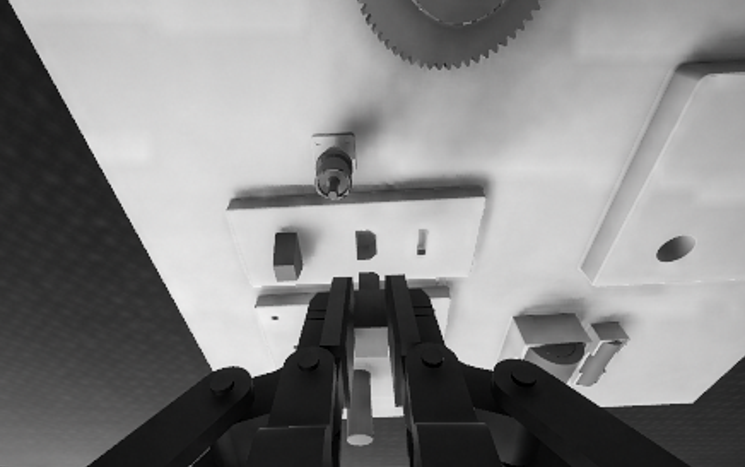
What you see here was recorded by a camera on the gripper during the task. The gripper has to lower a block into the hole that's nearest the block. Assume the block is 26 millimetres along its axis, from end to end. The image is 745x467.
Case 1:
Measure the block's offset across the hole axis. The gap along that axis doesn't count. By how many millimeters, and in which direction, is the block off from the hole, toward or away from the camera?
3.8 mm toward the camera
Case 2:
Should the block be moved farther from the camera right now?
Yes
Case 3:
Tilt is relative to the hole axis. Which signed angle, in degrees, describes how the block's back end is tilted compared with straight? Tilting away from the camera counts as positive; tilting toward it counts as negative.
+6°
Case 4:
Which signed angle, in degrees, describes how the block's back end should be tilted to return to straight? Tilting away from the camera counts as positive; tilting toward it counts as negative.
-6°
